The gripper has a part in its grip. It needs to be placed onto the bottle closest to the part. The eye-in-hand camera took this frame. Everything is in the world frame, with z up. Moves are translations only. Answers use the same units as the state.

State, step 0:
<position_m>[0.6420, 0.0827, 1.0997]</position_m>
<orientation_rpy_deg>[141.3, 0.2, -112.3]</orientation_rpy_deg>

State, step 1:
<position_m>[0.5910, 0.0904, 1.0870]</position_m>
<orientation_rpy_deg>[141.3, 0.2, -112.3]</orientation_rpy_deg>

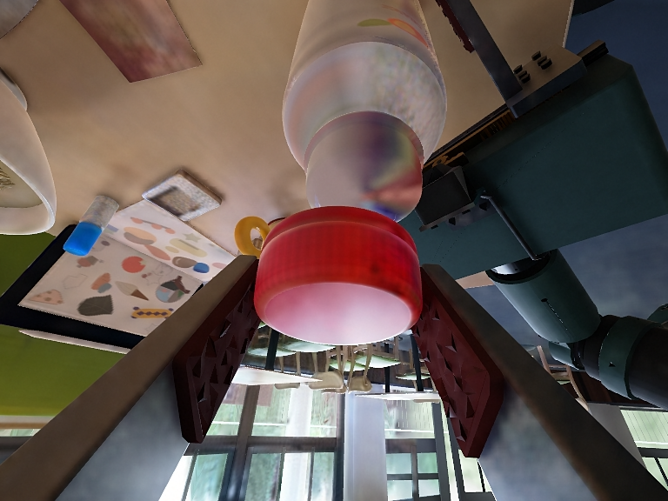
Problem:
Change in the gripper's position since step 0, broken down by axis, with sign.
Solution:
[-0.0510, 0.0077, -0.0127]

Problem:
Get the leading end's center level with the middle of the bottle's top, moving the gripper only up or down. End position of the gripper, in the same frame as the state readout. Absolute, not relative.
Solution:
[0.5910, 0.0904, 1.0648]

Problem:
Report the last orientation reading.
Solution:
[141.3, 0.2, -112.3]

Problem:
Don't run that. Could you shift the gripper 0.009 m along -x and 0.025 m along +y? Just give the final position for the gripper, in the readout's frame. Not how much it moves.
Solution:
[0.5820, 0.1154, 1.0870]
